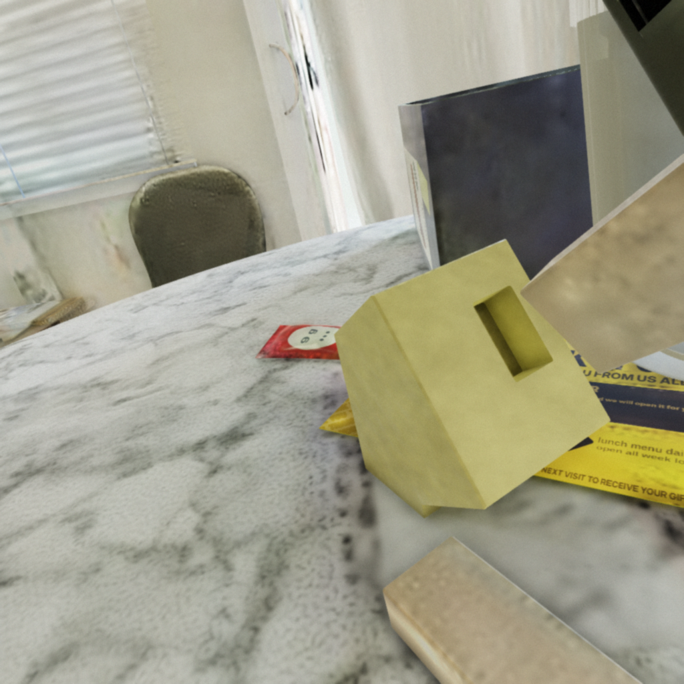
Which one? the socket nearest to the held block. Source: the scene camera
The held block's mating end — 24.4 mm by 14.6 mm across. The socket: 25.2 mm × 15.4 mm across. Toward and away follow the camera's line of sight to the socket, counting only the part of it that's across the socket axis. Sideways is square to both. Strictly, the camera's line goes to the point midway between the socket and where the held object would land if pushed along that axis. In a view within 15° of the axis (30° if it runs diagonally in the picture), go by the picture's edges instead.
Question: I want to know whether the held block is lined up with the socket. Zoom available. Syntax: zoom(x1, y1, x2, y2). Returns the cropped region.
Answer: zoom(264, 160, 684, 580)
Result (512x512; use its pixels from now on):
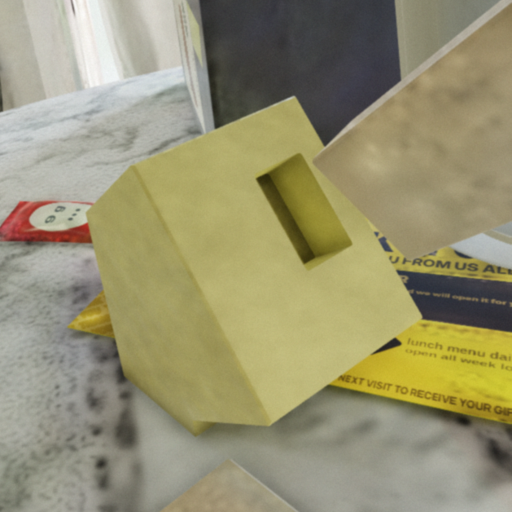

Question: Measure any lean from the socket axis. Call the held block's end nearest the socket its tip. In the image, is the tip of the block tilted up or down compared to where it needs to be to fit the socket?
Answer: down

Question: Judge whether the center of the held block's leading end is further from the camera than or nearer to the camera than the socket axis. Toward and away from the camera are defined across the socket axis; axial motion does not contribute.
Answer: Nearer

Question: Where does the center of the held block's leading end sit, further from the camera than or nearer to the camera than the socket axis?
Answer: Nearer

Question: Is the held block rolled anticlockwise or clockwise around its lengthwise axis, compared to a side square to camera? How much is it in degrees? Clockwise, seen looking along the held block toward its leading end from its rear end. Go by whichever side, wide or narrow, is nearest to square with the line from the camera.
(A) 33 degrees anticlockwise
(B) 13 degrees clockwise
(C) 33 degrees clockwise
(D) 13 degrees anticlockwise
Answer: D

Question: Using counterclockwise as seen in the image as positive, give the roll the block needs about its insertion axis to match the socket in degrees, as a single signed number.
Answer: -14

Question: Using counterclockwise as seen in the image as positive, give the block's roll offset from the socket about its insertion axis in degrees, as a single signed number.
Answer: 14

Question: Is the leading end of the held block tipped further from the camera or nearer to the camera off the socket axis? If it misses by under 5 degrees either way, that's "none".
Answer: none

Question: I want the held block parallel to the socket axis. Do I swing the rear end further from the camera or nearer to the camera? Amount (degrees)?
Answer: Further, 3 degrees
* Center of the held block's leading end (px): (379, 188)
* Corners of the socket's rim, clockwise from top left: (253, 174), (300, 151), (353, 244), (307, 271)
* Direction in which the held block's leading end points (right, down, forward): [-0.21, 0.33, 0.92]
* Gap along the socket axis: 30.2 mm
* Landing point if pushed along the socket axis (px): (283, 231)
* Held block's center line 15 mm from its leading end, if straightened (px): (447, 157)
